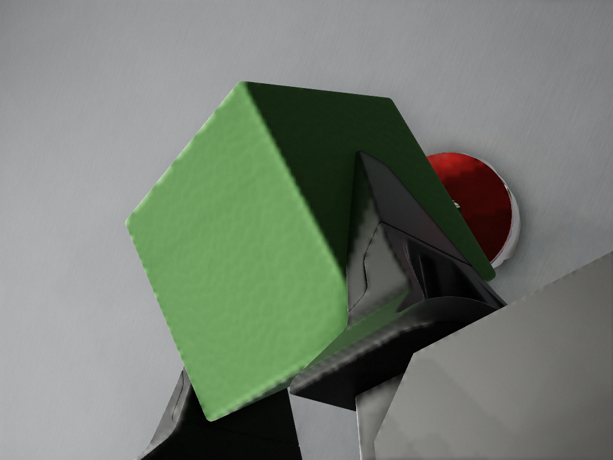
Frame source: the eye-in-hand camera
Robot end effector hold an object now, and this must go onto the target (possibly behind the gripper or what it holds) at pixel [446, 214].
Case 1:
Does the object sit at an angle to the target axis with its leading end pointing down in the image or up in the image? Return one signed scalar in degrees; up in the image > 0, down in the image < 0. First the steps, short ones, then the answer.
Leading end at (369, 235)
50 mm back along its center line: (253, 258)
If it were straight, that would be at (304, 227)
The difference has a component of 29.8 px down in the image
At about 4.13 px/mm, that's 29.8 / 4.13 = 7.2 mm
Its rear end leans asin(7.2 / 50) = 8° that way, so its leading end points up in the image
Final answer: 8

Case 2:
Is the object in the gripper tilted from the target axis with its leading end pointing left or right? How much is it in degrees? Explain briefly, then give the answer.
Leading end at (369, 235)
50 mm back along its center line: (253, 258)
If it were straight, that would be at (304, 227)
The difference has a component of 56.2 px left
At about 3.7 px/mm, that's 56.2 / 3.7 = 15.2 mm
Its rear end leans asin(15.2 / 50) = 18° that way, so its leading end points right
Final answer: 18 deg right

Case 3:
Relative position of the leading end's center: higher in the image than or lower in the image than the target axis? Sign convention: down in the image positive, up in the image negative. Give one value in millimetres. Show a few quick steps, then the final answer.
Leading end at (369, 235), target at (446, 214)
Gap along the axis ≈ 20.8 mm
Pushed straight on, it lands at (388, 237)
Its miss has a component of 21.9 px down in the image
Scale that way ≈ 2.94 px/mm
Offset = 21.9 / 2.94 = 7.4 mm
Final answer: 7.4

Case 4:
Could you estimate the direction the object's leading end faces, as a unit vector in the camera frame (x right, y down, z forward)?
[0.66, -0.11, 0.74]

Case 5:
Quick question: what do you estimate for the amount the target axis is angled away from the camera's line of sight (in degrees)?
11

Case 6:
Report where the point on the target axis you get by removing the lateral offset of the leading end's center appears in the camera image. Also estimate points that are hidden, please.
(434, 209)
